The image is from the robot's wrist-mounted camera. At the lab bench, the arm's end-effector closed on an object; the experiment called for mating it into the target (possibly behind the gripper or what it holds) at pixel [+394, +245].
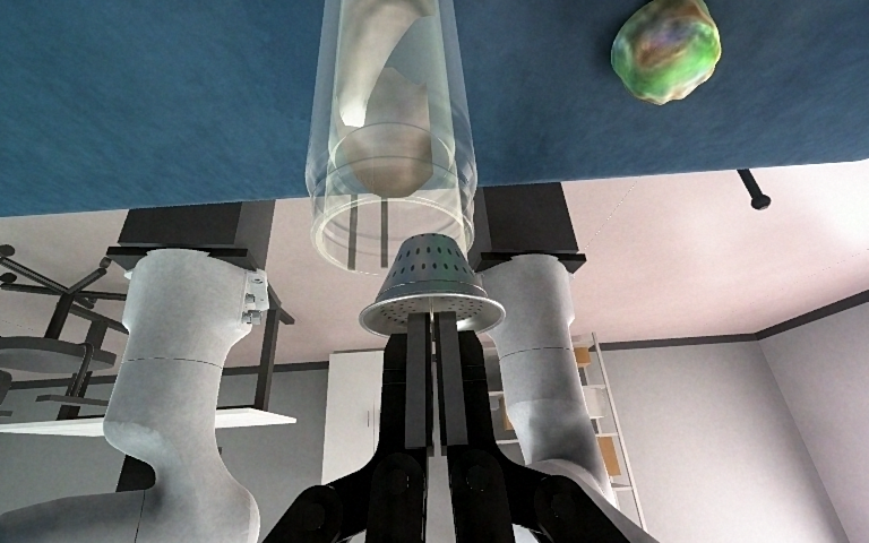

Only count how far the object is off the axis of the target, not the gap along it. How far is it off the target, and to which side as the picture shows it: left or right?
12 mm to the right
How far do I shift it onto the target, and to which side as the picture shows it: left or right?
12 mm to the left
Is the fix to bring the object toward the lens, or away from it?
Toward the lens, 2 mm.
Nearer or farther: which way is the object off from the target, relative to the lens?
Farther
